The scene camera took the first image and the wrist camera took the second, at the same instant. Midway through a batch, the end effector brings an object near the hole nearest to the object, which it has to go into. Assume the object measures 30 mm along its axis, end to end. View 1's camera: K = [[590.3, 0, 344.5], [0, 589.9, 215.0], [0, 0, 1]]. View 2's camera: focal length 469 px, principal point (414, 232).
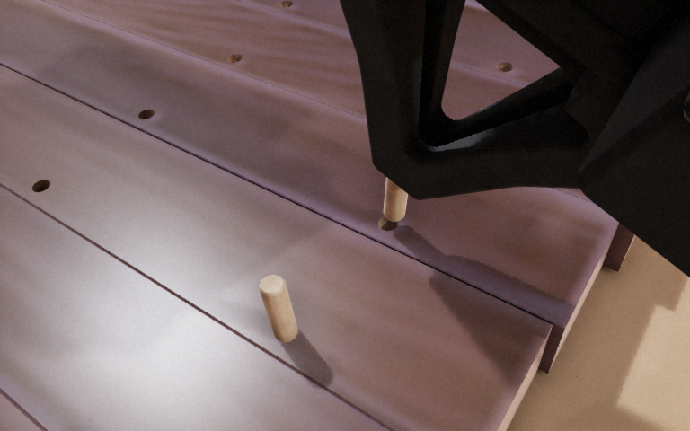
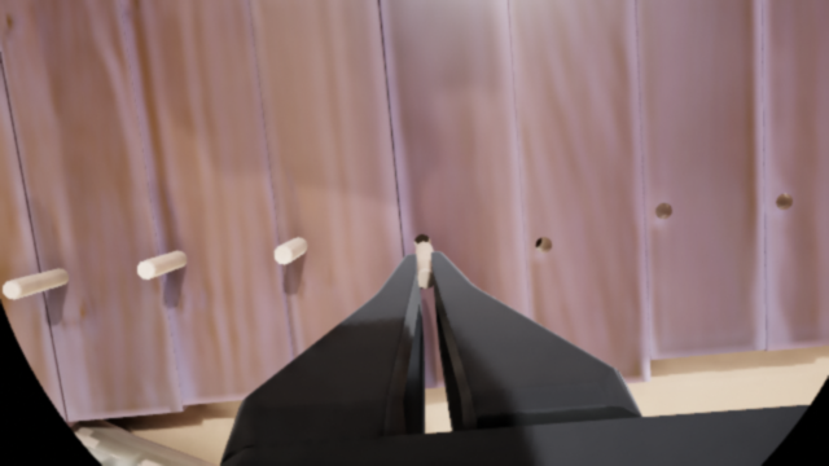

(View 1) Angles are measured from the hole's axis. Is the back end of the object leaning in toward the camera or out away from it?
toward
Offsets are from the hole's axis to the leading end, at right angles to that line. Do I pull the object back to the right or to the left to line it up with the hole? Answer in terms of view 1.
left
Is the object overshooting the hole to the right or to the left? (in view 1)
right
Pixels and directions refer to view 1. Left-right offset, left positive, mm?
-2 mm
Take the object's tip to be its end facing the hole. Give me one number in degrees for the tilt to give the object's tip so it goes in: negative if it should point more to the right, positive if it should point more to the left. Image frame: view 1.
-5°
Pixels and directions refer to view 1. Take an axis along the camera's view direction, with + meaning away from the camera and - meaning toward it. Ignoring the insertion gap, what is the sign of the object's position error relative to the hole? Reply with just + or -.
-
